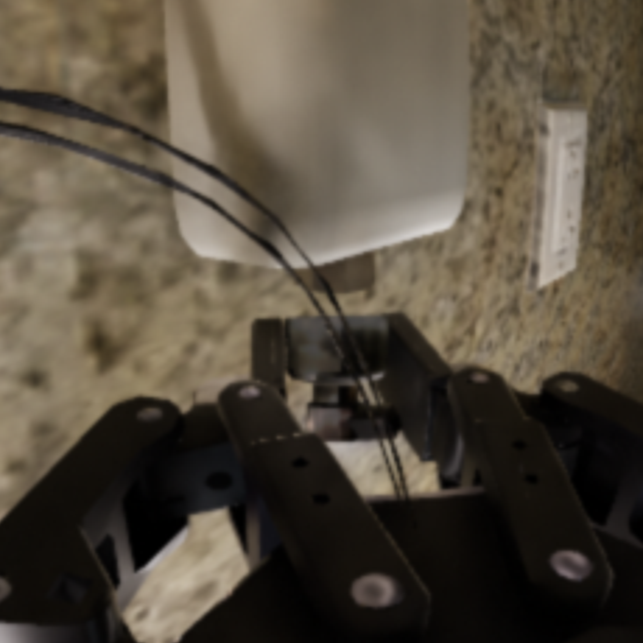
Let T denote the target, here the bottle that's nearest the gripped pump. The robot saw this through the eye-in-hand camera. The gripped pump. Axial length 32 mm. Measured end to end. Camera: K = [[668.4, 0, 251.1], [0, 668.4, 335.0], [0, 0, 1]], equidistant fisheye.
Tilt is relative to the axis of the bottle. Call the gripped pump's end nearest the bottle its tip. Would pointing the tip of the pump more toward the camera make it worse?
No
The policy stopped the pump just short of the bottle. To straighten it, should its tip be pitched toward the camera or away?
Its tip should be pitched toward the camera.
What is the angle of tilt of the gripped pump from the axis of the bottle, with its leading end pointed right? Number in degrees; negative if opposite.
-1
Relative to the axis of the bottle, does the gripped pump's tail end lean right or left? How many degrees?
right, 1°
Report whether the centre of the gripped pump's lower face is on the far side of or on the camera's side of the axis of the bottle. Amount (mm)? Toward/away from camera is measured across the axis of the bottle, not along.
Hard to tell from this view: probably between 5 mm to the camera's side and 5 mm to the far side. A closer look or another angle would help.
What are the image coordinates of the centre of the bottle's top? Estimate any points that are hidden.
[335, 281]
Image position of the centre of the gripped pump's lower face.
[336, 313]
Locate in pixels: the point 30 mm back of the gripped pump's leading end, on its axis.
[334, 435]
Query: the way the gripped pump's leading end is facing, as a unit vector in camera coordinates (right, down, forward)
[0.00, -1.00, -0.06]
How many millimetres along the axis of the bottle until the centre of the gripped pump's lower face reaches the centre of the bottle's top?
8 mm
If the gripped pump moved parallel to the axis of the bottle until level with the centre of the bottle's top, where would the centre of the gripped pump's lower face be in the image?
[336, 281]
